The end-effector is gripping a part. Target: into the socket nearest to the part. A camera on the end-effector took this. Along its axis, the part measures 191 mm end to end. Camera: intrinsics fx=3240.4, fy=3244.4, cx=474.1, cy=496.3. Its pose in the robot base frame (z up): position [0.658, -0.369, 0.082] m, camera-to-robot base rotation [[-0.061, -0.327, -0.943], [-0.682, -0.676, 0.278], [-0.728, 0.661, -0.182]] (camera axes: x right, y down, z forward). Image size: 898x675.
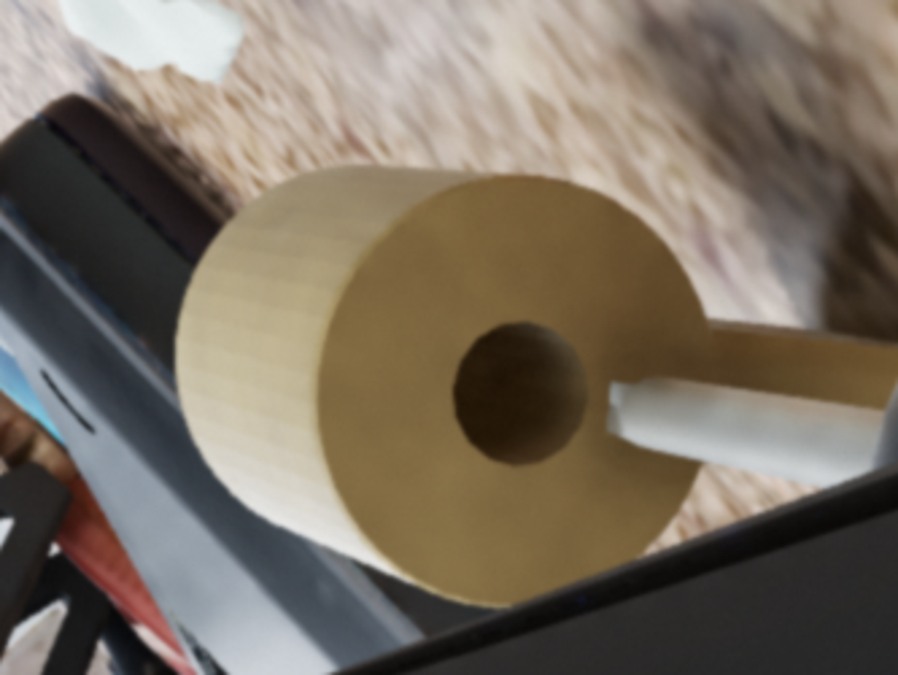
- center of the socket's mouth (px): (520, 393)
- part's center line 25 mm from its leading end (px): (724, 425)
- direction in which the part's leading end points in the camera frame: [-0.24, -0.08, 0.97]
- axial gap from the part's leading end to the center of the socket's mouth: 1.9 mm
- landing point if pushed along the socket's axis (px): (605, 402)
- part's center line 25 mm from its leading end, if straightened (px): (761, 439)
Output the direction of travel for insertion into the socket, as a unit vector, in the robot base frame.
[-0.82, 0.57, 0.00]
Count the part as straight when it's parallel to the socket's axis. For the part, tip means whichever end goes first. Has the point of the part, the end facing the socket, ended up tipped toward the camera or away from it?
Away from it
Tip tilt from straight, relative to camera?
6.4° away from the camera.
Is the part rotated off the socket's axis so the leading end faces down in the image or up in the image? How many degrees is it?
0.8° down
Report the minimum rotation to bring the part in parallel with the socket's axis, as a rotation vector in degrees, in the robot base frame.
[2, 3, -6]
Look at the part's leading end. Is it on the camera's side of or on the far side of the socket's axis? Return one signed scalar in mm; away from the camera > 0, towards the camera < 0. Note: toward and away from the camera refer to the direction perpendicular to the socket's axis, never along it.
6.6
